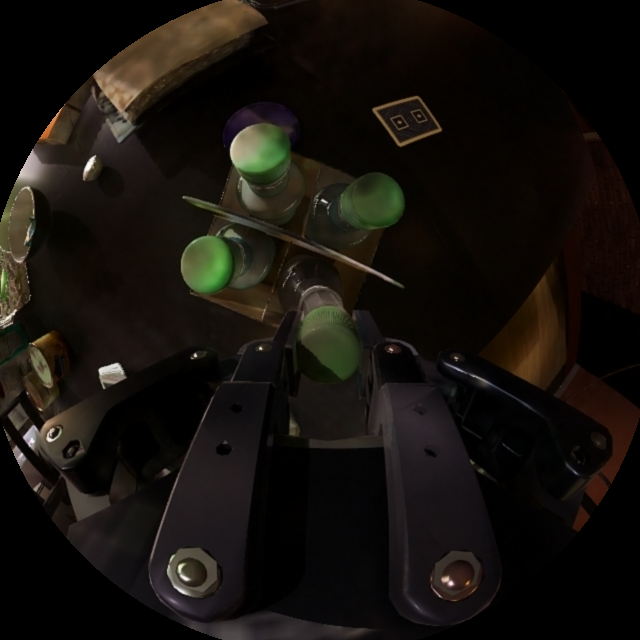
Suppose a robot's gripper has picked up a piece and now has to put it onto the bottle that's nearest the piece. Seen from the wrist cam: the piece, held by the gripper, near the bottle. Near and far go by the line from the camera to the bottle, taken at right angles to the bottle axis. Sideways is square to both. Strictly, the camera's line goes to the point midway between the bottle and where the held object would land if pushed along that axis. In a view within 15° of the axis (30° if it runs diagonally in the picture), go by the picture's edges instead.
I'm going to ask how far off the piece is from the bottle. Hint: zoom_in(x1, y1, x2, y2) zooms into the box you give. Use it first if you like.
zoom_in(270, 270, 370, 370)
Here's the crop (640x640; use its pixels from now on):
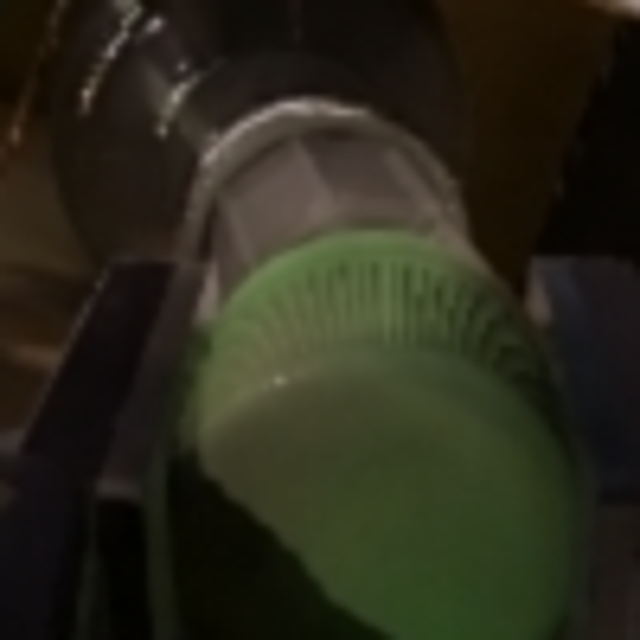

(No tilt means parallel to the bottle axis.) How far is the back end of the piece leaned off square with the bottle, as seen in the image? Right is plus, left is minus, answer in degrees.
-9°

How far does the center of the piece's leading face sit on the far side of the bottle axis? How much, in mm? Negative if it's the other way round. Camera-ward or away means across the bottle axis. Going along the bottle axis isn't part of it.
4.0
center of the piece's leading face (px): [374, 400]
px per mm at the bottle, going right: 14.2
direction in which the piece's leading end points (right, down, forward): [0.03, -0.34, 0.94]
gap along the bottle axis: 2.7 mm
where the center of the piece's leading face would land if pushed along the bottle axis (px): [367, 386]
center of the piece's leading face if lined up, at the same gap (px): [372, 343]
